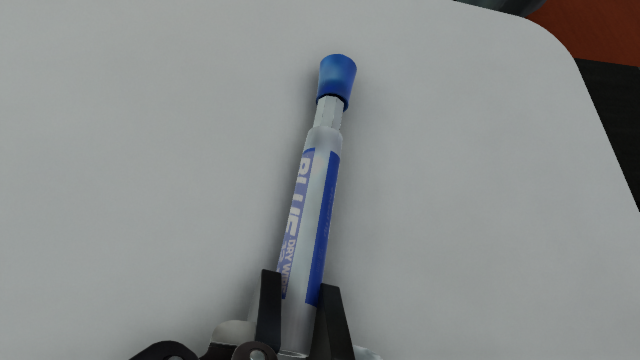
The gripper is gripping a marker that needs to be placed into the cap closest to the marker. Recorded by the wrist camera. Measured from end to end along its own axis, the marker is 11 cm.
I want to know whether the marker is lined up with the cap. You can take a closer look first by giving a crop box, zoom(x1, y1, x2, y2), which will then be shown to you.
zoom(250, 40, 380, 170)
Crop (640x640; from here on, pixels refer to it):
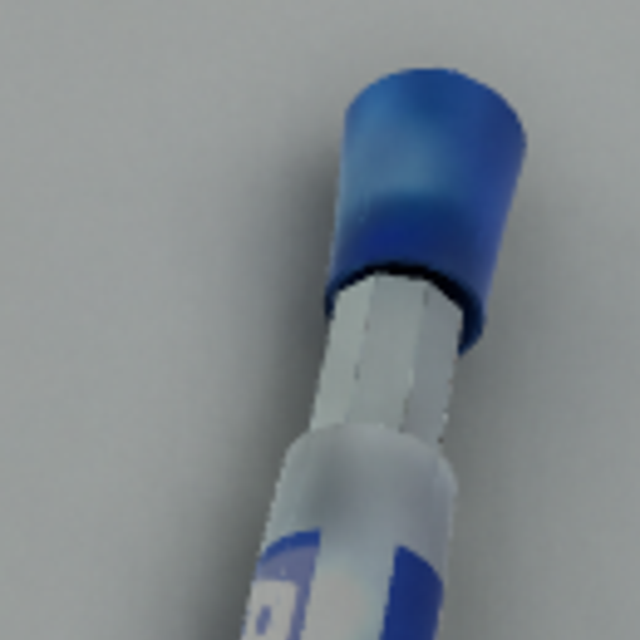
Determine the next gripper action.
It's lined up and straight, so push it straight in.
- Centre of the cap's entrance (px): (404, 313)
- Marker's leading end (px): (398, 319)
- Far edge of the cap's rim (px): (395, 359)
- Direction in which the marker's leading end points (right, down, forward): [0.16, -0.86, 0.49]
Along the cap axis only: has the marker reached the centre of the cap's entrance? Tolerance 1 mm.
Yes
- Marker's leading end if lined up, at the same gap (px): (403, 318)
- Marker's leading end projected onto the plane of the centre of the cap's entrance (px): (399, 313)
